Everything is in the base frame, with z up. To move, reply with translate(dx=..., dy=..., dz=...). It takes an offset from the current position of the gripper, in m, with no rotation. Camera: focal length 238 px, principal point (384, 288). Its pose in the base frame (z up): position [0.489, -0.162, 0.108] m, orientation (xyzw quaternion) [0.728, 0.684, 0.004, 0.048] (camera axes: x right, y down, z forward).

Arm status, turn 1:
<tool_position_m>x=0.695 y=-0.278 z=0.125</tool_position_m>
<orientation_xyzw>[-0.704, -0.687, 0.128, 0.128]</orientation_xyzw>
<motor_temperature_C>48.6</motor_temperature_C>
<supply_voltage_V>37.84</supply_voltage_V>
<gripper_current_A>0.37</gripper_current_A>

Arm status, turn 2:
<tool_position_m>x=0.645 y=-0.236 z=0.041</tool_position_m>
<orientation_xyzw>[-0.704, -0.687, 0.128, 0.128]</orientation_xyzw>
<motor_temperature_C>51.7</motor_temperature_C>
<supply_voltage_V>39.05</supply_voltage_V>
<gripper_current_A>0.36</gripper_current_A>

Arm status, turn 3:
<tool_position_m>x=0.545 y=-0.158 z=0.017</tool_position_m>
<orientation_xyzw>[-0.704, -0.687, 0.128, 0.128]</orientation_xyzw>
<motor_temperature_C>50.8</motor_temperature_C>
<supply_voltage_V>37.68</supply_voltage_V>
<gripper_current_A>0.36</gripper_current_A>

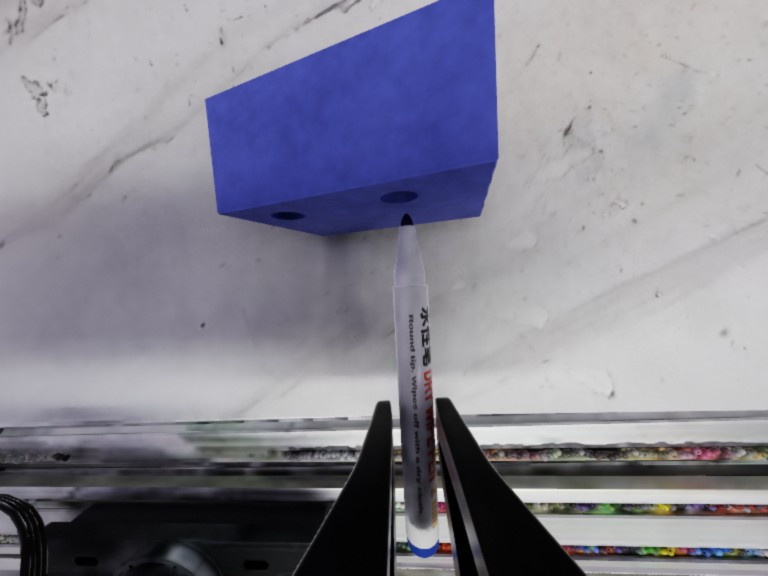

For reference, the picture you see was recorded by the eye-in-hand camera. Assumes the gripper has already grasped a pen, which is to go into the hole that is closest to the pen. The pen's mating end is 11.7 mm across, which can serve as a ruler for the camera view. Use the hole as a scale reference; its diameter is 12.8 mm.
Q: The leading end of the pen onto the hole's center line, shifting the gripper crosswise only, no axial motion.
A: translate(dx=0.000, dy=-0.003, dz=0.009)
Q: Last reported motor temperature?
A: 50.8 C
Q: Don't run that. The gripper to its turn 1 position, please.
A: translate(dx=0.150, dy=-0.120, dz=0.108)
